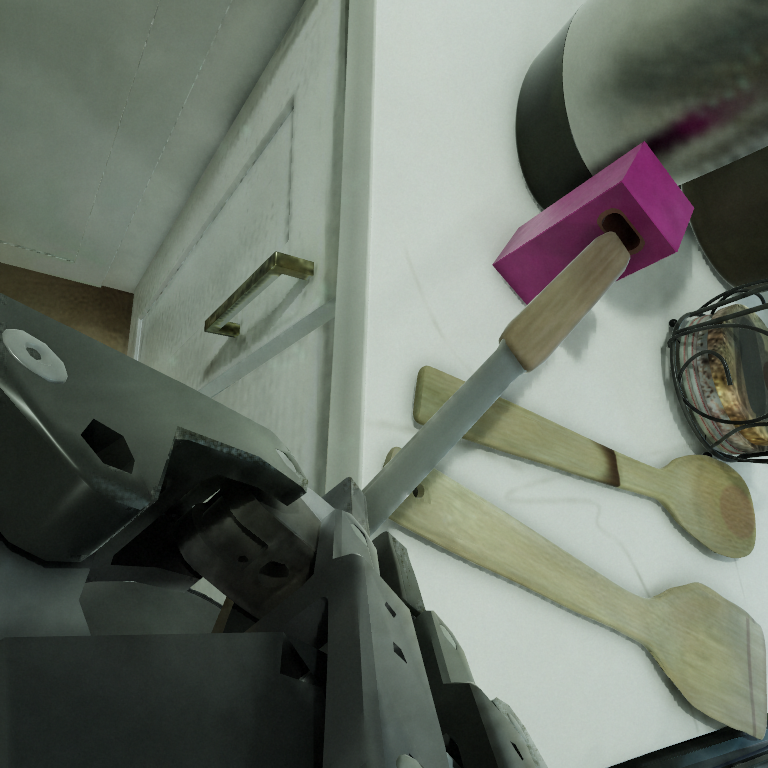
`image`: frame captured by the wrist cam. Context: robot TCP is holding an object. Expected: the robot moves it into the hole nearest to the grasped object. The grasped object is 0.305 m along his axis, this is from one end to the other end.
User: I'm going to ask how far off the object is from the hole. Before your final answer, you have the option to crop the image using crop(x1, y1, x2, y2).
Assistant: crop(510, 170, 710, 370)
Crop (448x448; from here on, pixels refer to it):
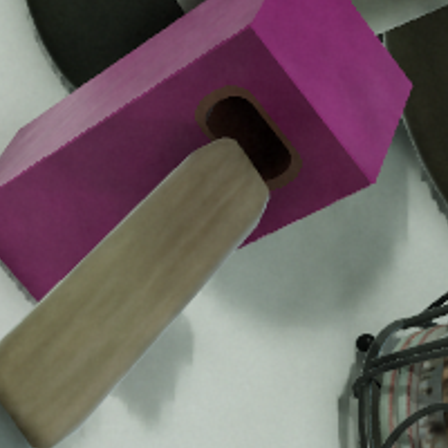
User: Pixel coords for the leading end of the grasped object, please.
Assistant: (241, 170)
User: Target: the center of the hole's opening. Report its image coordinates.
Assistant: (248, 139)
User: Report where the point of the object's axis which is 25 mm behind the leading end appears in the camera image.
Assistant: (190, 224)
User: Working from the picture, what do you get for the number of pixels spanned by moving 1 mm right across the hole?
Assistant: 5.1
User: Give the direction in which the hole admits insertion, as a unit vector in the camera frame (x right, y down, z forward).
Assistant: [0.50, -0.67, 0.55]
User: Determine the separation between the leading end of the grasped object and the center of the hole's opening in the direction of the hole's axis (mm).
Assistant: 5.7
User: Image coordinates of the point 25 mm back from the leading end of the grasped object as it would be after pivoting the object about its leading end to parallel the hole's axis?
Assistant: (206, 239)
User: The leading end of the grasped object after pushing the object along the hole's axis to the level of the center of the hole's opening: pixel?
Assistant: (248, 156)
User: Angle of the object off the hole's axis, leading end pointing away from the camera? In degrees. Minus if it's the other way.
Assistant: +4
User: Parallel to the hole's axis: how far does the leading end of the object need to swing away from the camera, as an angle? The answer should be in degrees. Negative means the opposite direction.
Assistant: -4
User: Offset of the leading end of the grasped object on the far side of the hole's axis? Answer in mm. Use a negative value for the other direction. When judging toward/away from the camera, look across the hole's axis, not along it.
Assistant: +3.5
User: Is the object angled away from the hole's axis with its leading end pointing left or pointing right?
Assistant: right
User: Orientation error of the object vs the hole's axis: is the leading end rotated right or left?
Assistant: right
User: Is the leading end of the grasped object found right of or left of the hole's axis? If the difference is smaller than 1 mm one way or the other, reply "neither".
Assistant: right
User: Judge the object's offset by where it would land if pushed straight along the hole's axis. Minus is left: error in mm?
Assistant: 1.6 mm
